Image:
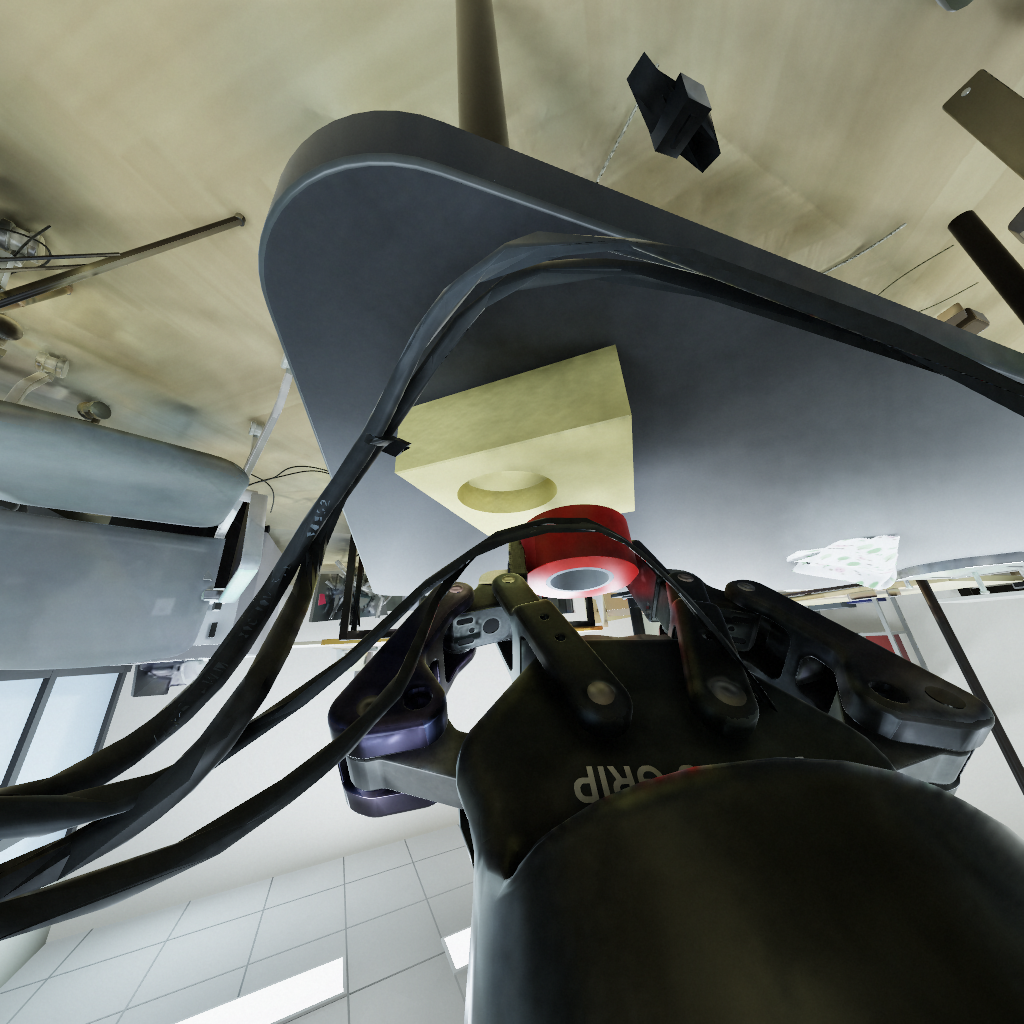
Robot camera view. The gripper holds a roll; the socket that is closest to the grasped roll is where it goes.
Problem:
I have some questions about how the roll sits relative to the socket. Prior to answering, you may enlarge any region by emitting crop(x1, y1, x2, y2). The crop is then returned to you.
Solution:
crop(430, 350, 840, 760)
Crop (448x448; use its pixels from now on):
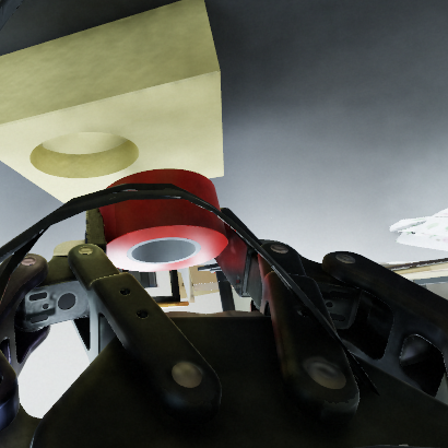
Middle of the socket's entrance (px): (84, 158)
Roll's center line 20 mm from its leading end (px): (161, 241)
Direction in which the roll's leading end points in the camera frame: [-0.03, -0.85, 0.53]

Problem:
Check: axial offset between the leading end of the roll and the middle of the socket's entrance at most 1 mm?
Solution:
No
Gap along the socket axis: 24.9 mm
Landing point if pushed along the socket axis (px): (149, 149)

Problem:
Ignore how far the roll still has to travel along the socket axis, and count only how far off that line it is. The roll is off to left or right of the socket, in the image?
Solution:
Right

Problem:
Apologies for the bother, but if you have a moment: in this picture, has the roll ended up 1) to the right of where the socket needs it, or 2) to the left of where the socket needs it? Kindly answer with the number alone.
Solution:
1

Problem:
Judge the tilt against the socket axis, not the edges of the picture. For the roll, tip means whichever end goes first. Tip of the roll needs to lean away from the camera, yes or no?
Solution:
No

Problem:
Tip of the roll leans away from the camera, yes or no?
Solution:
Yes
